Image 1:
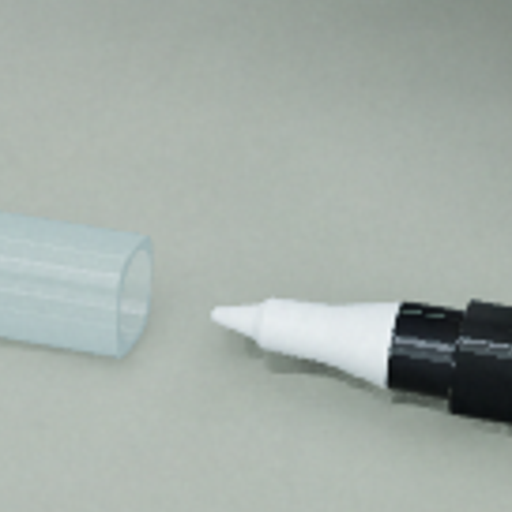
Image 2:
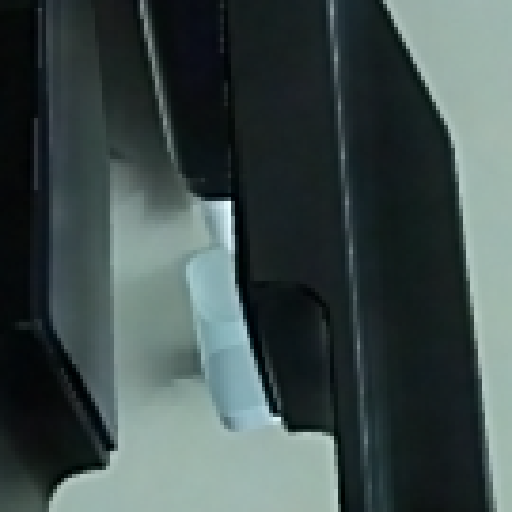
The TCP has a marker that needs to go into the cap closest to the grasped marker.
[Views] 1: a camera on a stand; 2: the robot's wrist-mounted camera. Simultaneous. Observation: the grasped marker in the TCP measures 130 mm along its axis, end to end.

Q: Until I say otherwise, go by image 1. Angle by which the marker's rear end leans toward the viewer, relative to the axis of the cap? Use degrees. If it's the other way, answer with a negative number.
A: -1.0
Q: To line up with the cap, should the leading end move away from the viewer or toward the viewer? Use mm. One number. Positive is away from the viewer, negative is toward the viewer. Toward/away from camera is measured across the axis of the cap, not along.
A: 0
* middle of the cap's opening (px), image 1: [135, 296]
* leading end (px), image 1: [209, 313]
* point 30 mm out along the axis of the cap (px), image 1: [453, 349]
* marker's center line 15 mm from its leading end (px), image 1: [369, 340]
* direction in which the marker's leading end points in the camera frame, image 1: [-0.98, -0.17, 0.07]
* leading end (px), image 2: [230, 249]
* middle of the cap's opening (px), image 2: [233, 282]
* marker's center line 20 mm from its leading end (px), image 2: [216, 157]
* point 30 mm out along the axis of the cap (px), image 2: [216, 147]
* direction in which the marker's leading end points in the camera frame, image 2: [0.05, 0.56, 0.83]
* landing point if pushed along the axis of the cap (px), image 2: [234, 279]
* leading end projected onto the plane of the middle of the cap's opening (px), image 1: [134, 300]
